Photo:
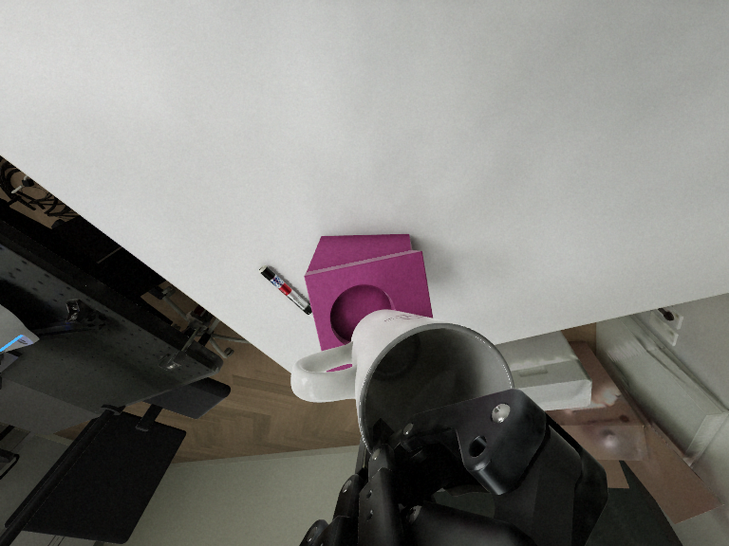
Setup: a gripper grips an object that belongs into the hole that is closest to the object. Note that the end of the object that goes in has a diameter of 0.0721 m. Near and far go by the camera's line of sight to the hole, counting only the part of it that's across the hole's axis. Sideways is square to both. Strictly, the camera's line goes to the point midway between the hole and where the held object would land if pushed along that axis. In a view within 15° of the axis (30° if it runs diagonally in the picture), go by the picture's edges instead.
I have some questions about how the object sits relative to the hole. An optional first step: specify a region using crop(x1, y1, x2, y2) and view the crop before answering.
crop(240, 276, 510, 546)
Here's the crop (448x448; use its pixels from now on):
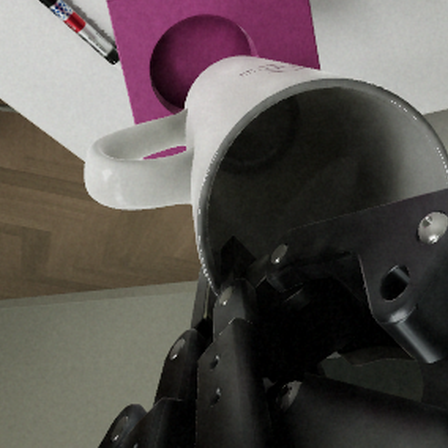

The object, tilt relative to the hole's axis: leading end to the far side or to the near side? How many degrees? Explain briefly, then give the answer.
Leading end at (241, 113)
50 mm back along its center line: (264, 138)
If it were straight, that would be at (266, 153)
The difference has a component of 12.3 px to the near side
At about 1.89 px/mm, that's 12.3 / 1.89 = 6.5 mm
Its tail end leans asin(6.5 / 50) = 7° that way, so its leading end points to the far side
Answer: far side, 7°

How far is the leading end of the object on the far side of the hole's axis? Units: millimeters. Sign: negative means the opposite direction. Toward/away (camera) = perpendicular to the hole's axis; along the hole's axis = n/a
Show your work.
Leading end at (241, 113), hole at (205, 68)
Gap along the axis ≈ 31.7 mm
Pushed straight in, it lands at (230, 95)
Its miss has a component of 36.0 px to the far side
Scale that way ≈ 1.42 px/mm
Offset = 36.0 / 1.42 = 25.4 mm
Answer: 25.4
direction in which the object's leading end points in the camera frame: [-0.14, 0.03, 0.99]
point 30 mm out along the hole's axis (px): (212, 83)
